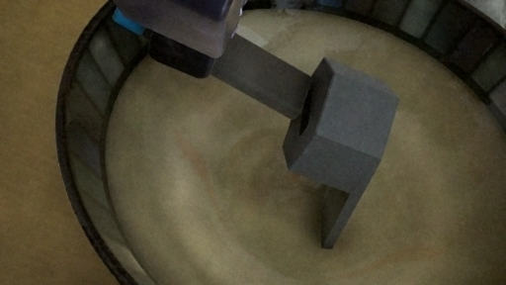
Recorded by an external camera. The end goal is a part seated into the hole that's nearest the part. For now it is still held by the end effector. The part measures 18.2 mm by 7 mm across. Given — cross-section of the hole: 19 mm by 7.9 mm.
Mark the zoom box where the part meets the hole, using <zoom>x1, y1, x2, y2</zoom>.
<zoom>170, 0, 340, 170</zoom>
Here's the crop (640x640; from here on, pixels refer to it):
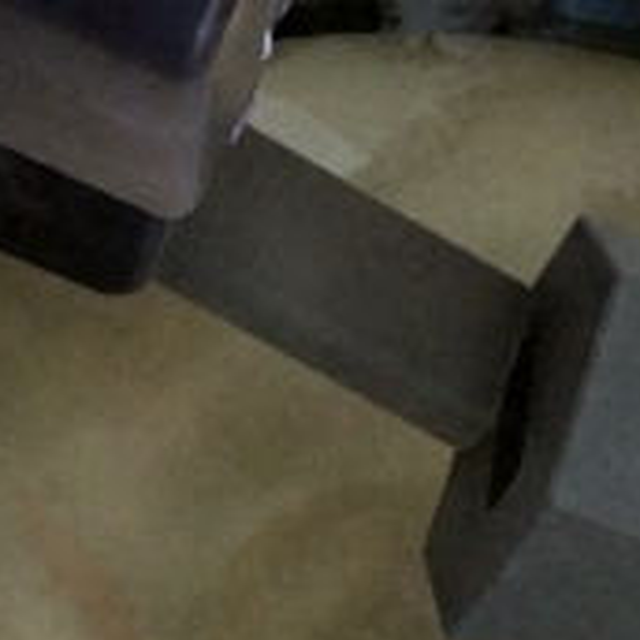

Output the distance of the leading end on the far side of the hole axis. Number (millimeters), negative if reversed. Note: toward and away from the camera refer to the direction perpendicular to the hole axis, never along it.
4

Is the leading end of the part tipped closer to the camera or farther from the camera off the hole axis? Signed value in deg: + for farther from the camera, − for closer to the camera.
0.8

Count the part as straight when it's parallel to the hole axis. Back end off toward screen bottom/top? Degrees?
Toward screen top, 7.7°

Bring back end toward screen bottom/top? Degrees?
Toward screen bottom, 7.7°

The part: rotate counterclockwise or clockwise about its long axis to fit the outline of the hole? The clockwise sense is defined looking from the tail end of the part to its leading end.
Counterclockwise

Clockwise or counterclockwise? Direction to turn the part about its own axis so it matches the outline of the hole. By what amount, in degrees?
Counterclockwise, 7.3°
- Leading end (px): (502, 372)
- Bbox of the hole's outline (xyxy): [484, 326, 539, 520]
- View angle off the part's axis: 76.1°
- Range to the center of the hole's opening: 22.6 cm
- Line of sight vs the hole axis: 76.0°
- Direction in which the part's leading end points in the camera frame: [0.86, 0.47, 0.20]
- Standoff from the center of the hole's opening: 2 mm
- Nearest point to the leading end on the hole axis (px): (494, 415)
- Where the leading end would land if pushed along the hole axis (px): (519, 379)
